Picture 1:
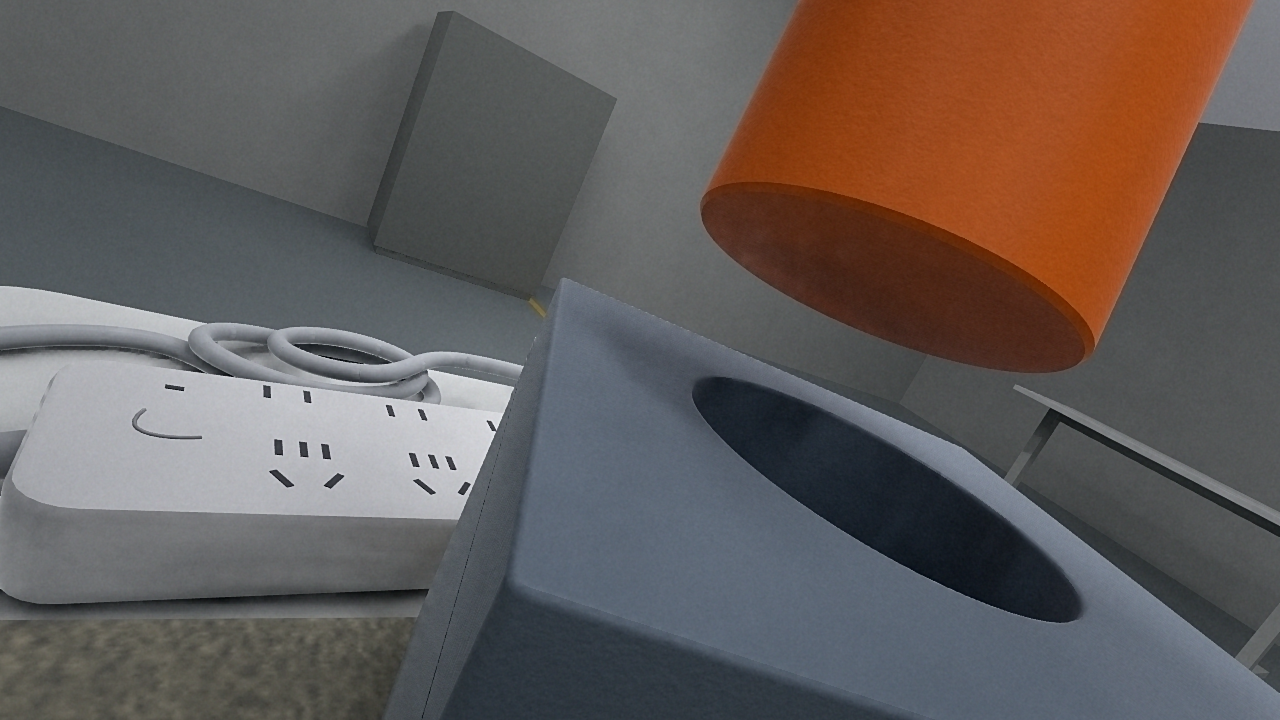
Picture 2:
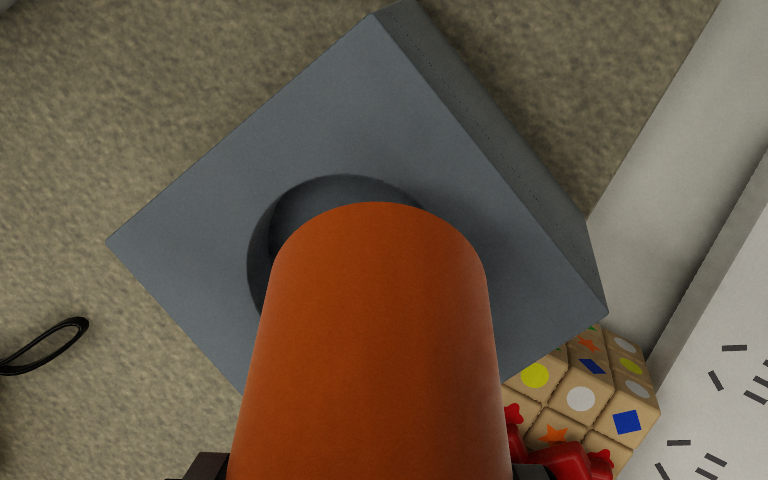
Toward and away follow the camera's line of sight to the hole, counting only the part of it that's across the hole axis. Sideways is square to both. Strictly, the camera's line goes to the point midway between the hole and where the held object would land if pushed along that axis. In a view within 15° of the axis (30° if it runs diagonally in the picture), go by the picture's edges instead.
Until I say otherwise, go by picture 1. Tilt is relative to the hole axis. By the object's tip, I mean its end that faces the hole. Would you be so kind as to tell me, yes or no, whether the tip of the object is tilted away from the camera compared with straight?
No
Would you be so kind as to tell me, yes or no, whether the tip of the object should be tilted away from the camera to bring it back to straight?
Yes
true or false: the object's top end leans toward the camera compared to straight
false
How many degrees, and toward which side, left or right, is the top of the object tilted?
4 degrees, left
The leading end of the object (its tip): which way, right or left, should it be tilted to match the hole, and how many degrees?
Left, 4°
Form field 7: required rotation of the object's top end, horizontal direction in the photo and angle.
Right, 4°
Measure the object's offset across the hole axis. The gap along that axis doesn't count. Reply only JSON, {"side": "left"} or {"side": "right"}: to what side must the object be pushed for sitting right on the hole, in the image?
{"side": "right"}
